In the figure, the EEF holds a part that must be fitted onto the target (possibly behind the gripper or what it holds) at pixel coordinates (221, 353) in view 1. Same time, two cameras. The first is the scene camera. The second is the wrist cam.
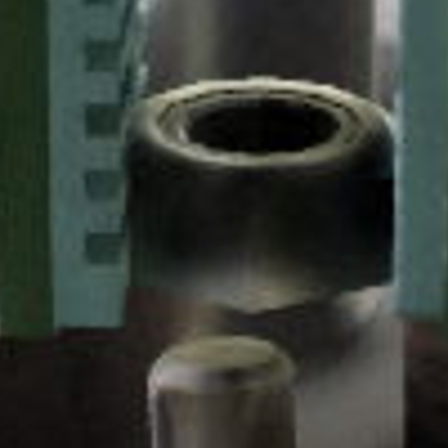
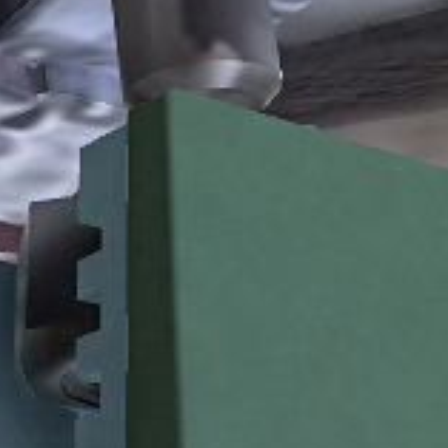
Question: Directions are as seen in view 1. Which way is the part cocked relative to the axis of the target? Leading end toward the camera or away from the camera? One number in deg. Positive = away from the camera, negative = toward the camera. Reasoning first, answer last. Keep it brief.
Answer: If it were straight, the part would be seen about 74° from end-on
It's seen about 67° from end-on
Its back end leans 74 - 67 = 7° toward the camera, so its leading end points away from the camera
Answer: 7
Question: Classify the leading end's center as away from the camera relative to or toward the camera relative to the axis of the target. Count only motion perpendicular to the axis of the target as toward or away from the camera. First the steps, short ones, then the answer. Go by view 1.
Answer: View 1: leading end at [258, 250], target at [221, 353]
View 2: leading end at [174, 240], target at [204, 111]
Let g be the gap along the axis, d the offset away from view 1's camera, and s the offset to the right in view 1
s ≈ 2.7 mm
In view 1 it looks 6.2 mm out along the axis: 0.95 g + 0.3 d = 6.2
In view 2 it looks -2.6 mm across the axis (right is positive): 0.79 d - 0.61 s = -2.6
Solving: g = 6.9 mm, d = -1.2 mm
Answer: toward
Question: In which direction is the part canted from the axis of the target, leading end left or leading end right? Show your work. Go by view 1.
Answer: Leading end at [258, 250]
10 mm back along its center line: [258, 99]
If it were straight, that would be at [250, 94]
The difference has a component of 7.8 px right
At about 16.4 px/mm, that's 7.8 / 16.4 = 0.5 mm
Its back end leans asin(0.5 / 10) = 3° that way, so its leading end points left
Answer: left
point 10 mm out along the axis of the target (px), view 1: [212, 199]
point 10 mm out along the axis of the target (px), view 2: [226, 278]
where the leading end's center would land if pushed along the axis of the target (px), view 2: [159, 125]
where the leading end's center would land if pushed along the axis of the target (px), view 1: [263, 356]
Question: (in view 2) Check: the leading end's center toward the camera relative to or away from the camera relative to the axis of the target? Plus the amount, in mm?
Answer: 1.4 mm away
